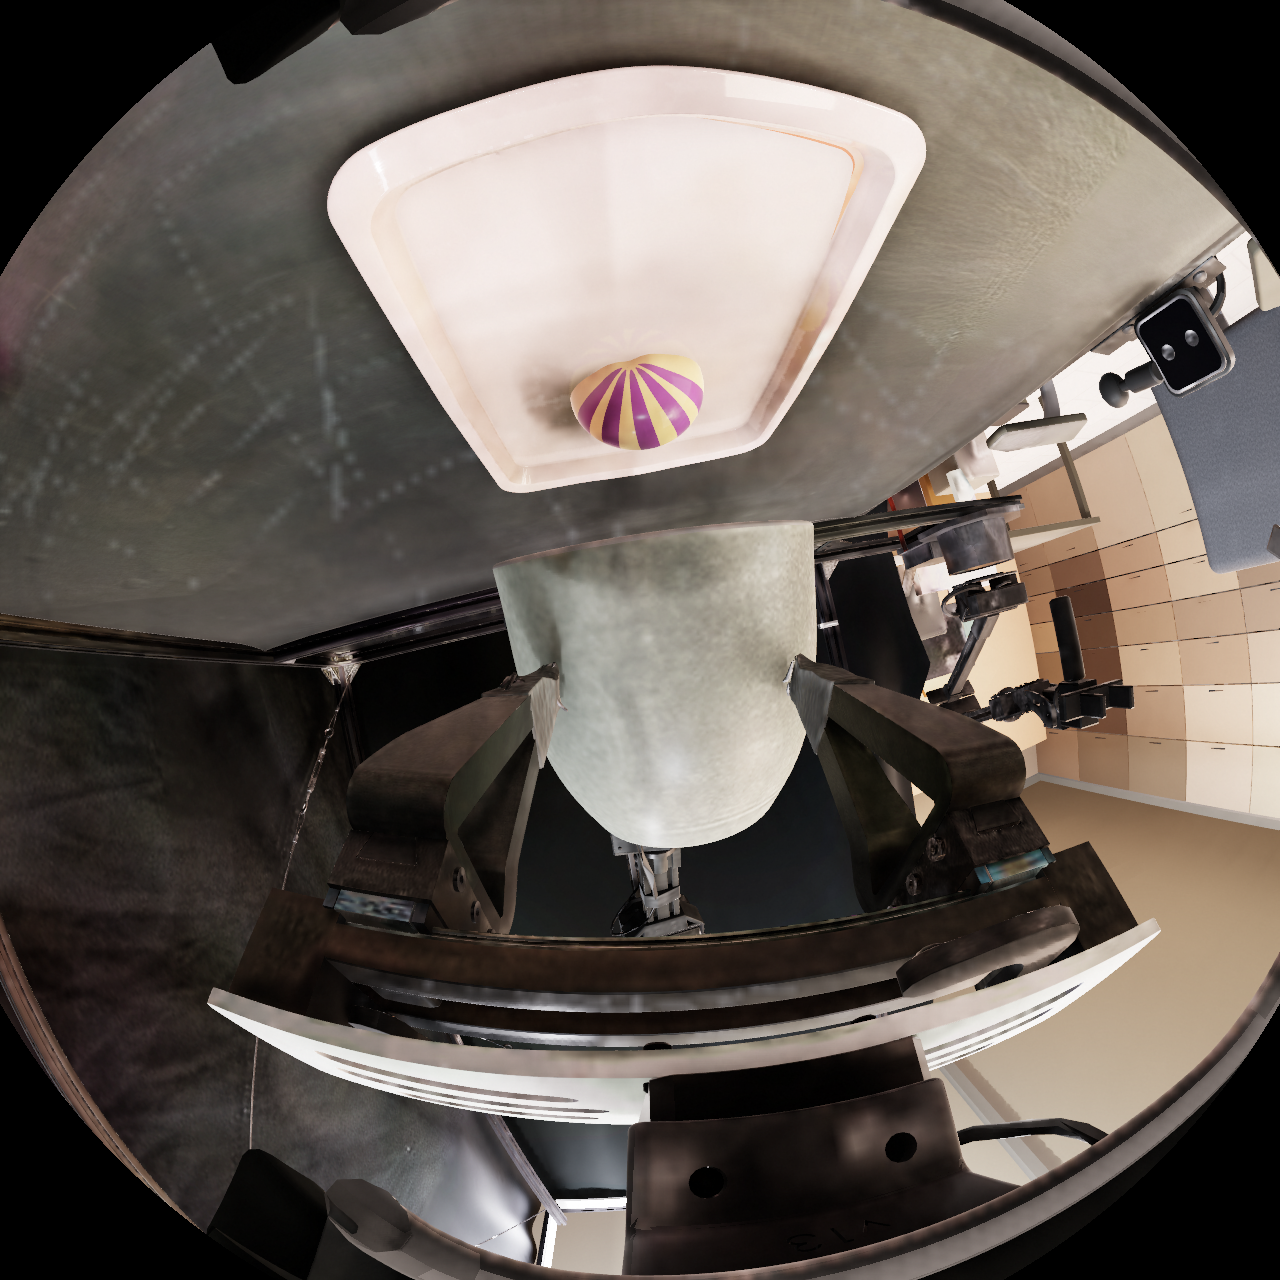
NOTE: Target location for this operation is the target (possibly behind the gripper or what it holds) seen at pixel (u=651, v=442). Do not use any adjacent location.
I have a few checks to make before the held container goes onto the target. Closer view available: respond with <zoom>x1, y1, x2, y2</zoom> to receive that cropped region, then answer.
<zoom>500, 200, 1010, 710</zoom>
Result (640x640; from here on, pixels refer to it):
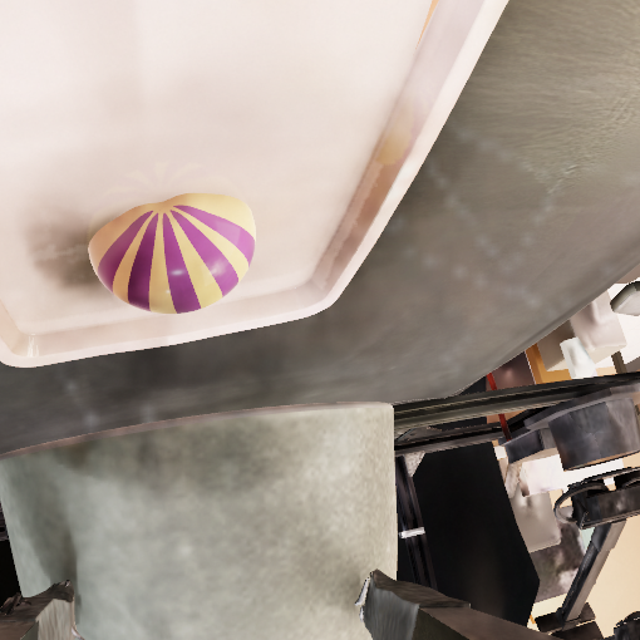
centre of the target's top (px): (189, 304)
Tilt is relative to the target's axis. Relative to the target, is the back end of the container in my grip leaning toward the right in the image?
No
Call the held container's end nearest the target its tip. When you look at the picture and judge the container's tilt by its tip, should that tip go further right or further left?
The tip should go further left.
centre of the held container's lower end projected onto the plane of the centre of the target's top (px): (166, 313)
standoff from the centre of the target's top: 4.01 cm
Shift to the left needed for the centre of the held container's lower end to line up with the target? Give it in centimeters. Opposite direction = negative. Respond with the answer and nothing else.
-0.81
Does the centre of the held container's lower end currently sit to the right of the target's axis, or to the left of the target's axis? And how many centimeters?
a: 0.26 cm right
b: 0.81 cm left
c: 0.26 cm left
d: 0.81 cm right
b
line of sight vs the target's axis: 64°
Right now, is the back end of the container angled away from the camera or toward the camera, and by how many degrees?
Away from the camera, 12 degrees
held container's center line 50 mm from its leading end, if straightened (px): (228, 584)
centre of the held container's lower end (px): (193, 426)
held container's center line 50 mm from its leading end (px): (213, 583)
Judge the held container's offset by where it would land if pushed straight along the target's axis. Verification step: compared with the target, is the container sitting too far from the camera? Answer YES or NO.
YES
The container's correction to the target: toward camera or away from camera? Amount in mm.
Toward camera, 2.4 mm.
